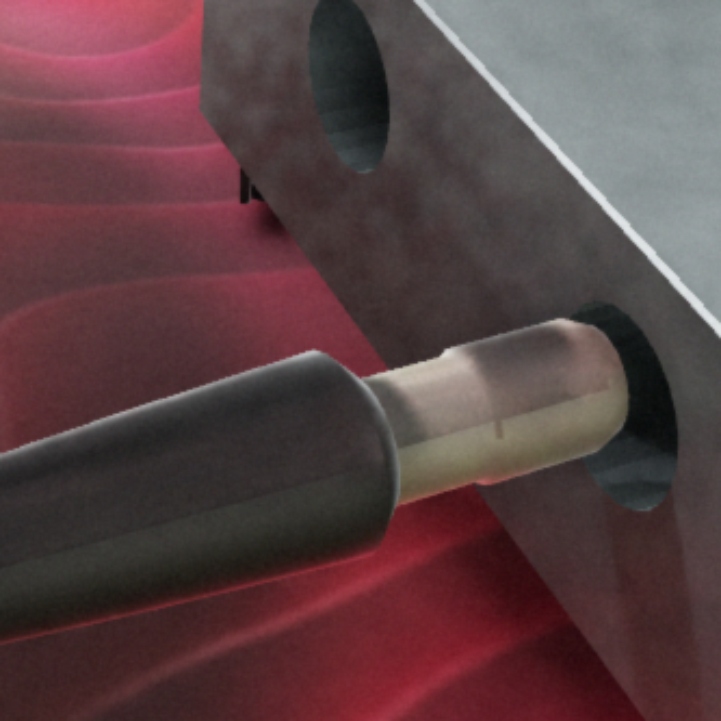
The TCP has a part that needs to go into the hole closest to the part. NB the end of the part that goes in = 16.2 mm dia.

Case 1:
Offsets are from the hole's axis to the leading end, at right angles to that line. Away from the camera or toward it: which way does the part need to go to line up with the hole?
away

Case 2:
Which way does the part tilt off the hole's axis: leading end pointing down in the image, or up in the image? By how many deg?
0°

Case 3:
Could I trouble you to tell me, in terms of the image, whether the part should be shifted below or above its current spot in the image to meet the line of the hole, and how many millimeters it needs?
Below, 2.5 mm

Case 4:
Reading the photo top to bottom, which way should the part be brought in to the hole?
Toward the bottom
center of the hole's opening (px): (616, 406)
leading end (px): (597, 379)
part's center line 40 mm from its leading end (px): (132, 508)
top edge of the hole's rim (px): (587, 301)
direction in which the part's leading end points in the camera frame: [0.88, -0.25, 0.41]
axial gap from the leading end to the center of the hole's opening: 1.9 mm
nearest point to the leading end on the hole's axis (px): (597, 412)
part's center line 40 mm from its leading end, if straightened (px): (132, 507)
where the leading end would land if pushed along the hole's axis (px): (616, 374)
